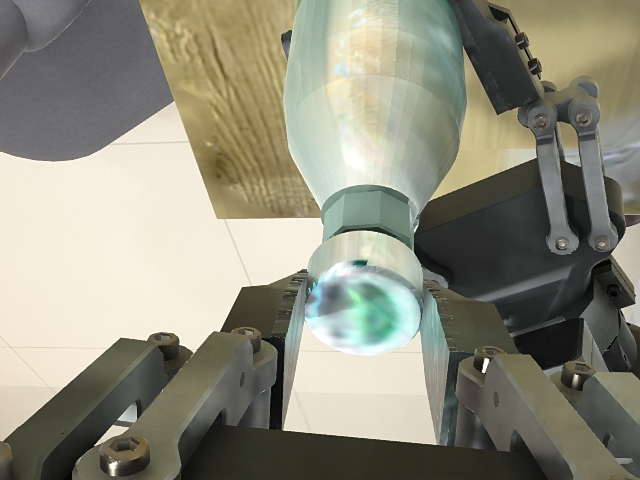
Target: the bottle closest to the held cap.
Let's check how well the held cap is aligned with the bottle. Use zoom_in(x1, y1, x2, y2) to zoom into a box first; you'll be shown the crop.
zoom_in(280, 180, 480, 380)
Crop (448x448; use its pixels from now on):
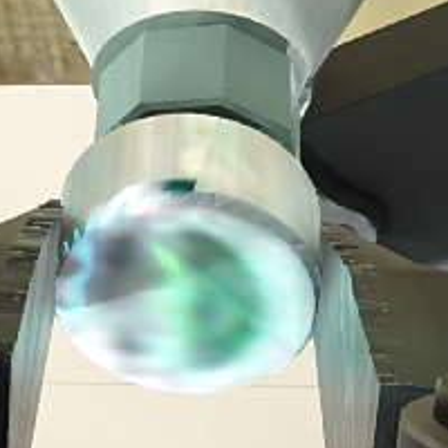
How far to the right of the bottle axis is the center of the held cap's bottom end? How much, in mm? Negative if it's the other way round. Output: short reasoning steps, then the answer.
Leading end at (189, 214), bottle at (197, 162)
Gap along the axis ≈ 9.2 mm
Pushed straight on, it lands at (192, 152)
Its miss has a component of 5.5 px to the left
Scale that way ≈ 8.37 px/mm
Offset = 5.5 / 8.37 = 0.7 mm
Final answer: -0.7
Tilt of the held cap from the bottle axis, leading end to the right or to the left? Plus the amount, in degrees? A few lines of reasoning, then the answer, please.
Leading end at (189, 214)
10 mm back along its center line: (185, 274)
If it were straight, that would be at (185, 287)
The difference has a component of 0.1 px to the right
At about 9.0 px/mm, that's 0.1 / 9.0 = 0.0 mm
Its back end leans asin(0.0 / 10) = 0° that way
Final answer: 0°
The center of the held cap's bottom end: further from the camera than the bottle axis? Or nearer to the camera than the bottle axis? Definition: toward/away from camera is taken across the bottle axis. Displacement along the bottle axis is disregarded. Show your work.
Leading end at (189, 214), bottle at (197, 162)
Gap along the axis ≈ 9.2 mm
Pushed straight on, it lands at (192, 152)
Its miss has a component of 9.4 px nearer to the camera
Scale that way ≈ 5.1 px/mm
Offset = 9.4 / 5.1 = 1.8 mm
Final answer: Nearer
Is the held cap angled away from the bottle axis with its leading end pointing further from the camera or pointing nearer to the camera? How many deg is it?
13° further
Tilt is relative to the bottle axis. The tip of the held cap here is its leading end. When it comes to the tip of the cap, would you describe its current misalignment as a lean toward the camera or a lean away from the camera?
Away
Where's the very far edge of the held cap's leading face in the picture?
(184, 309)
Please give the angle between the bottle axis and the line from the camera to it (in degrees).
53
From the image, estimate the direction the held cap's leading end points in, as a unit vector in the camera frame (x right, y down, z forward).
[0.08, -0.62, 0.78]
